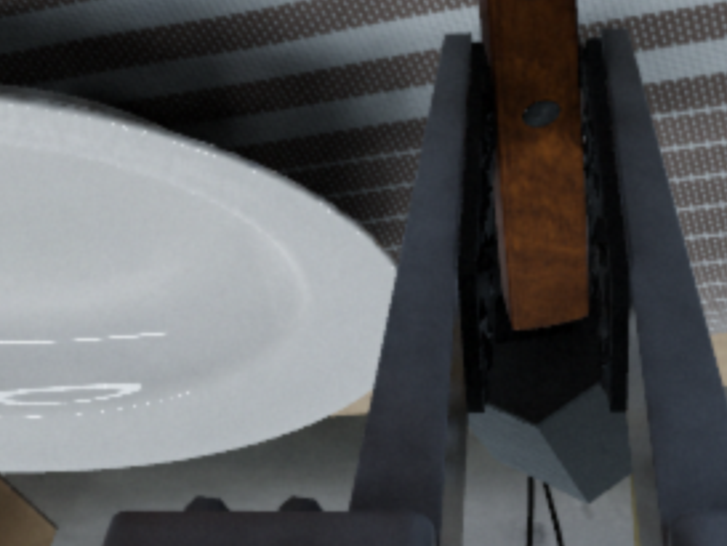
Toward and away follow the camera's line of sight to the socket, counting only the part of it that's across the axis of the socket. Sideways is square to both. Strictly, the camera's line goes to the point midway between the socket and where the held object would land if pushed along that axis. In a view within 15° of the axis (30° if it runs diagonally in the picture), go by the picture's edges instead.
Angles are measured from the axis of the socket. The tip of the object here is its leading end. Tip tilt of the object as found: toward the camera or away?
As found, the tip is tilted 7.3° away from the camera.

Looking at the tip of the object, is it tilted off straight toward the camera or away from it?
Away

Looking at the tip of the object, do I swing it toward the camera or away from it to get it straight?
Toward

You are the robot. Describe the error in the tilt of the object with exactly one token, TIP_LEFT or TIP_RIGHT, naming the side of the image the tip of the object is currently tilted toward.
TIP_LEFT

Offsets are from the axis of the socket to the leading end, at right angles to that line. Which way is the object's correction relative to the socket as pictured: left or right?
Left

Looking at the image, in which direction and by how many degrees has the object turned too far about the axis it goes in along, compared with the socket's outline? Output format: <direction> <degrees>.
counterclockwise 13.4

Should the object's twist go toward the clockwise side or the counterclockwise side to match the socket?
clockwise

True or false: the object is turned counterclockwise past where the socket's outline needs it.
True

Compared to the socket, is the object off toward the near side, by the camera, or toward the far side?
Toward the near side, 3 mm.

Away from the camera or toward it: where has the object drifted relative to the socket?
Toward it

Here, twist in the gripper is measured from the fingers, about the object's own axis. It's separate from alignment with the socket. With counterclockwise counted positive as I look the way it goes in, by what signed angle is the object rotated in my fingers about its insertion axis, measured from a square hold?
12.3°
